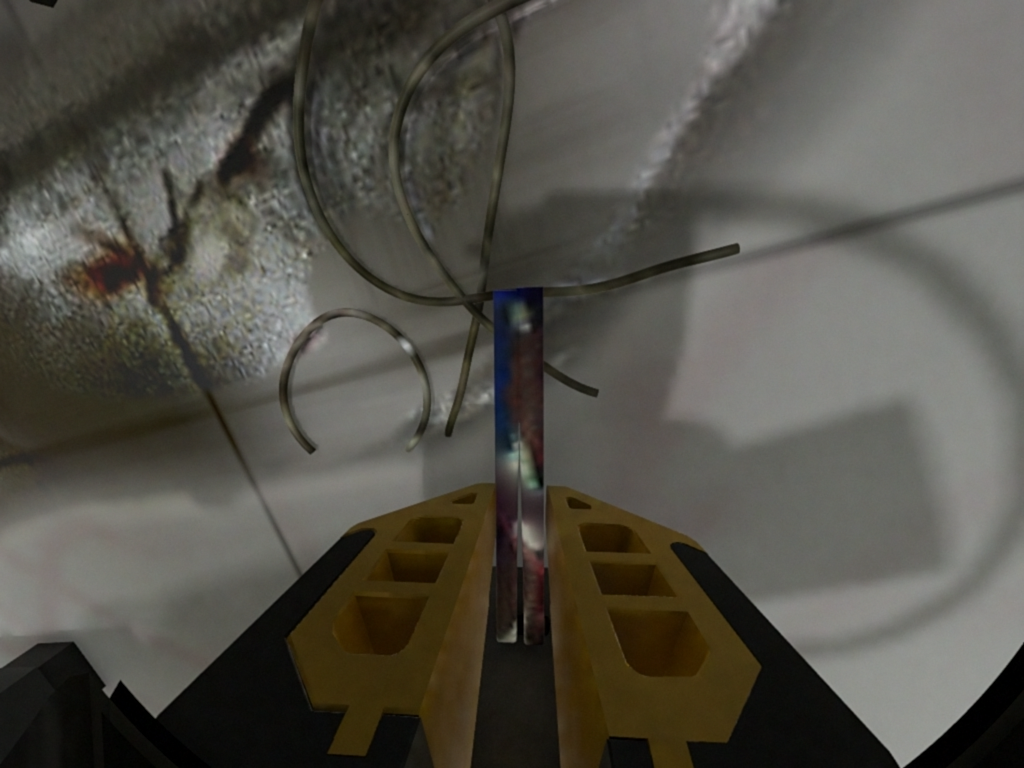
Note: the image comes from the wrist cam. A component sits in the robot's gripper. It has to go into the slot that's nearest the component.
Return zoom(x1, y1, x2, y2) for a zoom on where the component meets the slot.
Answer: zoom(390, 490, 620, 720)
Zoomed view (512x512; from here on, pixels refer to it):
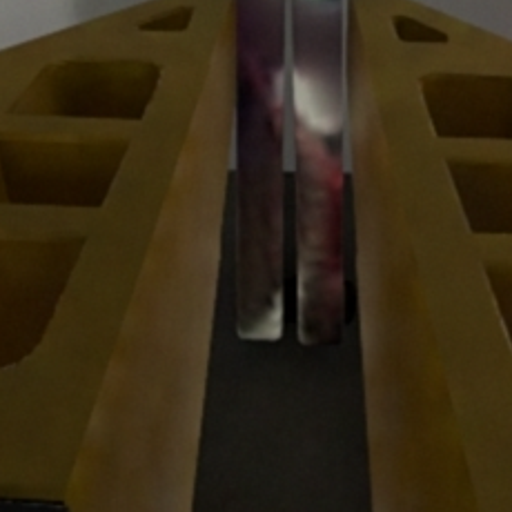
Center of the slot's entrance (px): (293, 299)
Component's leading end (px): (290, 333)
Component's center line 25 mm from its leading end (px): (289, 190)
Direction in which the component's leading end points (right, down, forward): [0.01, 0.95, 0.30]
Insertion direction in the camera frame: [0.16, 0.95, 0.26]
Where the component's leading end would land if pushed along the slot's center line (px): (294, 352)

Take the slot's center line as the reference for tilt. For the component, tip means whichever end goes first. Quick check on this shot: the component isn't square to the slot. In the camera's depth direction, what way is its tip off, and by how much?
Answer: Away from the camera, 3°

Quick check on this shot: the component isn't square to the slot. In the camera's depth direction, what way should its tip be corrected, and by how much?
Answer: Toward the camera, 3°

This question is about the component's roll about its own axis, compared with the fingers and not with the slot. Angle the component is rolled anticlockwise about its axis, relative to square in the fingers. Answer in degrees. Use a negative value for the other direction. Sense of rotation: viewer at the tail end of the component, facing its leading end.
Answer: 0

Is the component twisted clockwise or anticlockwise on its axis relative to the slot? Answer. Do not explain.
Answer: Anticlockwise

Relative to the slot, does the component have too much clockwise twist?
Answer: No.

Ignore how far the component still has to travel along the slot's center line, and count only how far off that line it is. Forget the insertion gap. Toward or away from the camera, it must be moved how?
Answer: Away from the camera

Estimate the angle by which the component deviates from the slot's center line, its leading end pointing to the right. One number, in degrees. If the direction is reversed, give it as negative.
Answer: -8
